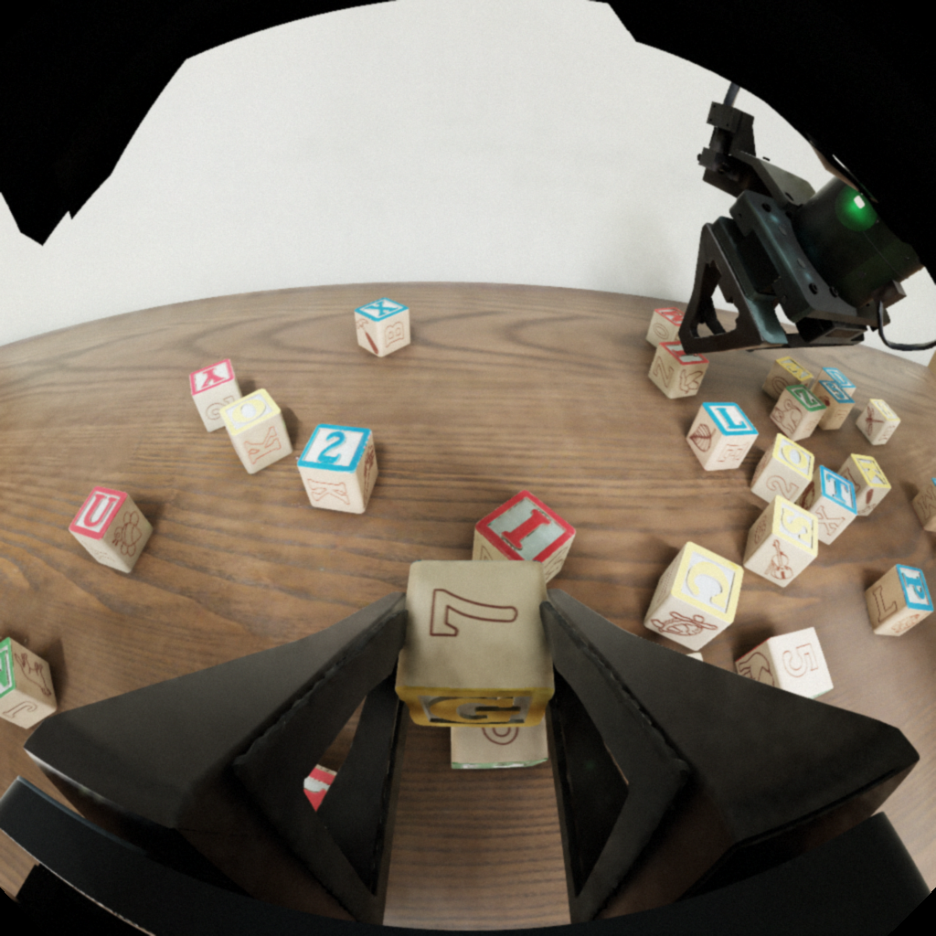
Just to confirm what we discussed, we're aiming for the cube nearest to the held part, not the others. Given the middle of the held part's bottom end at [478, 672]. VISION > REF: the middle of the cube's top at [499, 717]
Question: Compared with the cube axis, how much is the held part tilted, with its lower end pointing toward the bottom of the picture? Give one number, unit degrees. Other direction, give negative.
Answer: 5
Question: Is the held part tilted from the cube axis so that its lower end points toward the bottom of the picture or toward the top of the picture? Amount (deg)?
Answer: down, 5°
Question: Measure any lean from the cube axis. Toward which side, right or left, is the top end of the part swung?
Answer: left
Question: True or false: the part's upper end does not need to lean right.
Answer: false
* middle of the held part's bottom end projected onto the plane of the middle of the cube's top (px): [472, 695]
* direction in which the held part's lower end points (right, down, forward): [0.04, 0.74, 0.67]
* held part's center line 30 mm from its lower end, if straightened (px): [487, 631]
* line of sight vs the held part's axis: 21°
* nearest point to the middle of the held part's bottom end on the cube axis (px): [510, 698]
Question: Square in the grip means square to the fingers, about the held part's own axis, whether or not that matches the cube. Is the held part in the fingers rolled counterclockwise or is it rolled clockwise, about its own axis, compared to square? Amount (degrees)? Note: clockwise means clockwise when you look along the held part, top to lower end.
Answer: clockwise, 1°
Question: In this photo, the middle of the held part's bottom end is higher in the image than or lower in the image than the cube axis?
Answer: higher
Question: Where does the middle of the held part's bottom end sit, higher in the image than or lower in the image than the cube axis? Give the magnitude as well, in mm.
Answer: higher, 7 mm
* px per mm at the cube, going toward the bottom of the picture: 3.0
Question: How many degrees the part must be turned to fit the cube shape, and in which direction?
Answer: 2° counterclockwise
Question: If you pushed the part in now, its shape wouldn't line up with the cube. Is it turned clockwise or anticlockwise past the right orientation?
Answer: It's turned clockwise past it.
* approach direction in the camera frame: [-0.04, 0.68, 0.73]
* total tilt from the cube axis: 6°
